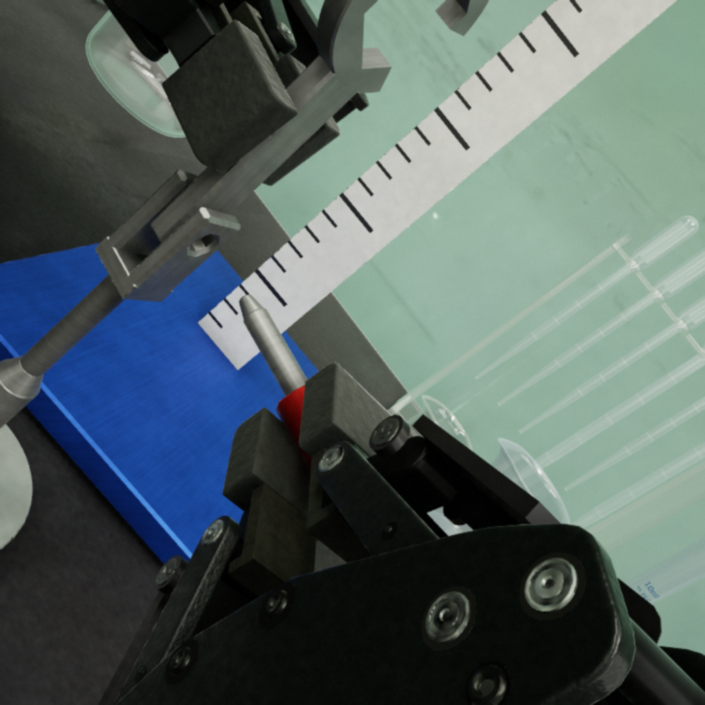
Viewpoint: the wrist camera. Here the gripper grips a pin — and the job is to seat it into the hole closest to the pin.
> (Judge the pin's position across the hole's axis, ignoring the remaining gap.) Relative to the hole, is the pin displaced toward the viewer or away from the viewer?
Toward the viewer
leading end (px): (244, 297)
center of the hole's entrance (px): (203, 245)
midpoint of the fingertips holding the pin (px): (319, 420)
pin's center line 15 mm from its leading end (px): (282, 363)
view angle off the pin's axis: 68.8°
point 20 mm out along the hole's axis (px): (251, 326)
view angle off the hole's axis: 63.3°
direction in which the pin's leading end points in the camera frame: [-0.50, -0.83, 0.22]
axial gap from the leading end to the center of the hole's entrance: 15.2 mm
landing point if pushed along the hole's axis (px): (207, 234)
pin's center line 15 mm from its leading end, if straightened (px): (283, 362)
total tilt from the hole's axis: 0.7°
